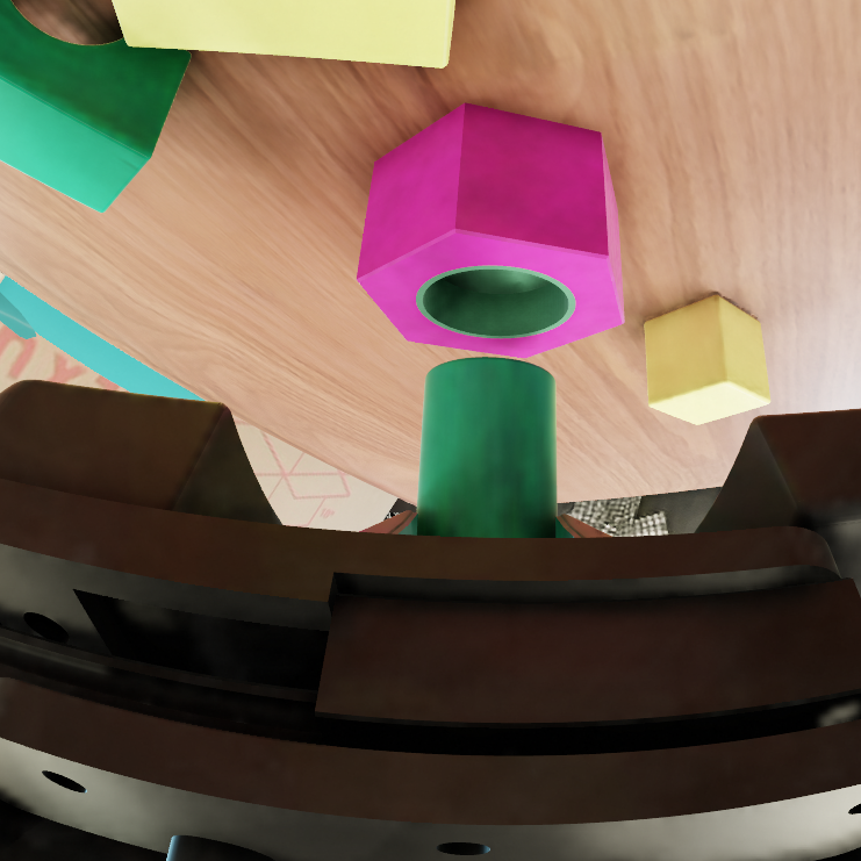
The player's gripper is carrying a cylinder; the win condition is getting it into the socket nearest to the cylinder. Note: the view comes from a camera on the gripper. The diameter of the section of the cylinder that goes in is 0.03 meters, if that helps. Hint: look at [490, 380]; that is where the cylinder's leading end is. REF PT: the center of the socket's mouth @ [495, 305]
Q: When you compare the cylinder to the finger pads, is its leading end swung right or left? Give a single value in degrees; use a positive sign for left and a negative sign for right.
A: -1

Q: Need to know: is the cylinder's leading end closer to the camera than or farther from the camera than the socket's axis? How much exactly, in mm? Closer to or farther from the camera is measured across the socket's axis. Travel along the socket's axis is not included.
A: Farther, 14.1 mm

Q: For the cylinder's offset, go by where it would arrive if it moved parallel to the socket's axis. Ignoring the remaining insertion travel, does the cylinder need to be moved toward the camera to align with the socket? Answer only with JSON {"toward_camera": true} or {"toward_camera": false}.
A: {"toward_camera": true}
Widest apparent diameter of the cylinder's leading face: 130 px
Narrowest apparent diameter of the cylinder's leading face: 46 px
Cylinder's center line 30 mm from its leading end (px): [486, 508]
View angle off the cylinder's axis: 69 deg
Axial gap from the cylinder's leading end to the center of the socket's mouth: 12.2 mm
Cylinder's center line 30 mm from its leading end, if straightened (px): [485, 508]
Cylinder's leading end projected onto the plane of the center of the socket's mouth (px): [492, 332]
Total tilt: 1 deg
